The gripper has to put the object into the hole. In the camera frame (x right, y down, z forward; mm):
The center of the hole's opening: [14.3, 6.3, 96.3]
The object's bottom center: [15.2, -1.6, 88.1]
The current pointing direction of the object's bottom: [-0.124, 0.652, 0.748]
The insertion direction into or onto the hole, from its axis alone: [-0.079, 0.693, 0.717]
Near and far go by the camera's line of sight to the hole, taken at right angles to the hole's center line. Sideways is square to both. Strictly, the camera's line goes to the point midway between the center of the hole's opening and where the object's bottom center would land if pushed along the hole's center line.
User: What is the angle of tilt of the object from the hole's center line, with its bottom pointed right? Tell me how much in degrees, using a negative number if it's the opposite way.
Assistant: -3
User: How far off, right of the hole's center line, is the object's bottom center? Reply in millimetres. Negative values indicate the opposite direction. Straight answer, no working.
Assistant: 0
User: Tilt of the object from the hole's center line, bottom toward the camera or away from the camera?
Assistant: Away
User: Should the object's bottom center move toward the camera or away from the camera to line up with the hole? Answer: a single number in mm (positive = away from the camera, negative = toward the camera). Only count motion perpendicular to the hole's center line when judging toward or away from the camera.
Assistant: 0
